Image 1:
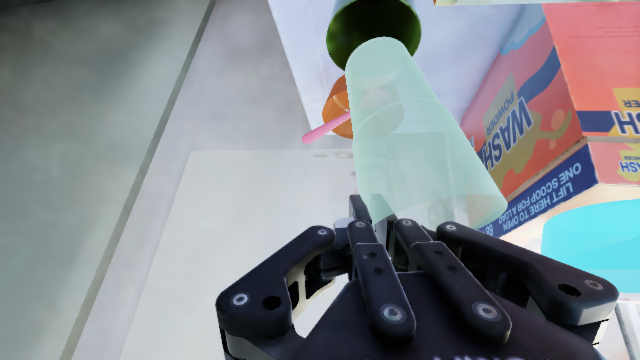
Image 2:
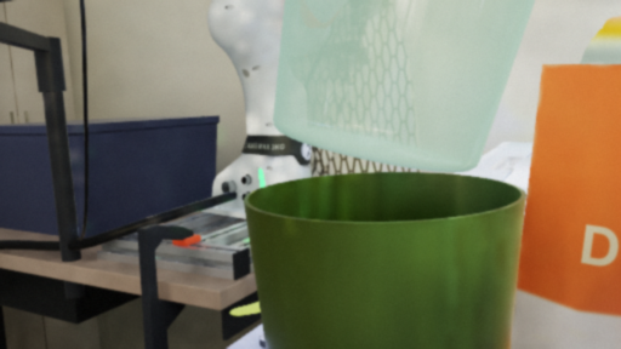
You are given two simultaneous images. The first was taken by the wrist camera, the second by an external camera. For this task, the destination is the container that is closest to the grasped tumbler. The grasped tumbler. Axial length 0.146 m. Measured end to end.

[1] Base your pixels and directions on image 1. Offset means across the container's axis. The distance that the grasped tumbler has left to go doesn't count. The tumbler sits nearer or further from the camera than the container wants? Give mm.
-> Further, 12 mm.
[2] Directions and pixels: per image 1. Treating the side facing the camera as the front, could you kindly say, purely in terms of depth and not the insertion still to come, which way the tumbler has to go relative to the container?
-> Toward the front
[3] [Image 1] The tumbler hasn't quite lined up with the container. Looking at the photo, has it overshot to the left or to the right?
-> It has overshot to the right.
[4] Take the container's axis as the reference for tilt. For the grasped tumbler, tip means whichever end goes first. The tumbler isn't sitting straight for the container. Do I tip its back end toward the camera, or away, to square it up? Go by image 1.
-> Away
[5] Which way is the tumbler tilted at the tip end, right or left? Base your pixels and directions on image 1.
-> Left
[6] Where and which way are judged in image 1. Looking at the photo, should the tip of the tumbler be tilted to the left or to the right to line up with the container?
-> To the right.
